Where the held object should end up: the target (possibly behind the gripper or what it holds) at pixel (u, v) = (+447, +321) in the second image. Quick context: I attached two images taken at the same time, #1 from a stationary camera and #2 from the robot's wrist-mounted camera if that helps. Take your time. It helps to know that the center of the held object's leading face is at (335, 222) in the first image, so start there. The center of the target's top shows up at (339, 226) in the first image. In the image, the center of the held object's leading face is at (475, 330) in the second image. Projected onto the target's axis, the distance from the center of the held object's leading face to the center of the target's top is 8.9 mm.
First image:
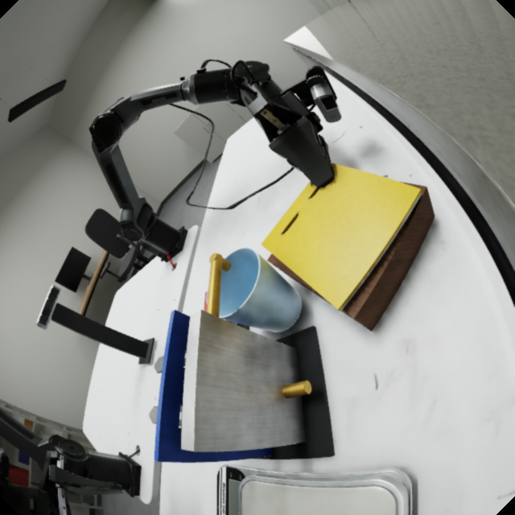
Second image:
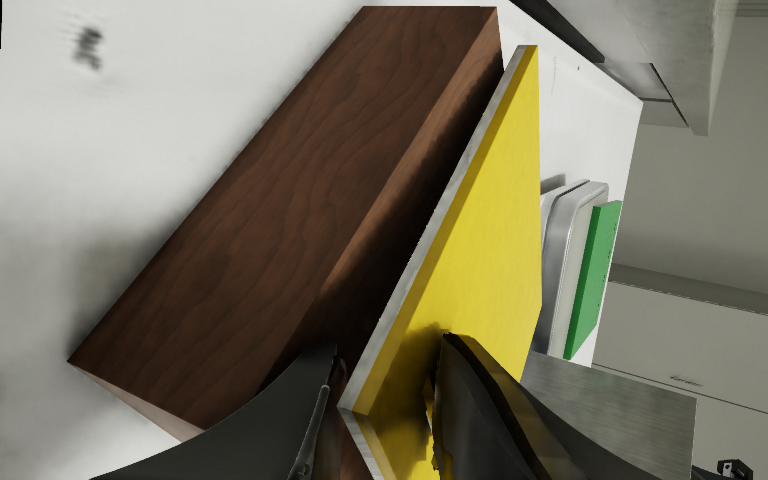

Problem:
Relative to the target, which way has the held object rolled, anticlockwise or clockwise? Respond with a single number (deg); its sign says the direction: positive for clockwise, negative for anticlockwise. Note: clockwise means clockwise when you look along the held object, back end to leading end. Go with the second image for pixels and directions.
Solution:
6
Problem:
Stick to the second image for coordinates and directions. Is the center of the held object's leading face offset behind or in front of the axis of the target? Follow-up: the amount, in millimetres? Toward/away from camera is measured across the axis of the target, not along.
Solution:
behind, 1.2 mm
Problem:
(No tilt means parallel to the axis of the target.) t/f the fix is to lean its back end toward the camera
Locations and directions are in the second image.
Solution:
true
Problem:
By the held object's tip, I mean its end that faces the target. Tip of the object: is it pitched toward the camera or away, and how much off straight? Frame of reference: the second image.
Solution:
Toward, 3°
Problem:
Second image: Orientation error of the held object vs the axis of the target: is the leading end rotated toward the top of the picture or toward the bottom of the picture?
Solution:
down
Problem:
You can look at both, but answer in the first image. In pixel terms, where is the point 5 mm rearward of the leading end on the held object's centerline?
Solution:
(333, 219)
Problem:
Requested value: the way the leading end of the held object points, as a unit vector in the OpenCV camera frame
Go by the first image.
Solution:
[0.64, 0.43, 0.64]
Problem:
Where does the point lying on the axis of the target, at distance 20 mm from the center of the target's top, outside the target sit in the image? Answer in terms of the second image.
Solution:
(510, 339)
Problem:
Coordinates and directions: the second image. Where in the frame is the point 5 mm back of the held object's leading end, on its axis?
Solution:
(491, 334)
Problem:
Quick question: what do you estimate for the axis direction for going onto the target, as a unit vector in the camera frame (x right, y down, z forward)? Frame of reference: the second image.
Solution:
[-0.86, -0.19, 0.47]
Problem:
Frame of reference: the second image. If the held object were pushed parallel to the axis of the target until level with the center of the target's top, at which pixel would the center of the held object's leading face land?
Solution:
(448, 322)
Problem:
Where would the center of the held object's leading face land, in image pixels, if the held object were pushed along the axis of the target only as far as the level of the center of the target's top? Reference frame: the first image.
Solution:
(339, 227)
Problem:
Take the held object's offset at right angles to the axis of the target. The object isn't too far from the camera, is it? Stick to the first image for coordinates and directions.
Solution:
No, it isn't.
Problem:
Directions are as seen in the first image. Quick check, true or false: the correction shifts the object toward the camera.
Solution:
False
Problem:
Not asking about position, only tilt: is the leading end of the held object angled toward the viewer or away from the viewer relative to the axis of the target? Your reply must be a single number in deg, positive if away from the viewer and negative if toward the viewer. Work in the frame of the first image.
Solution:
4
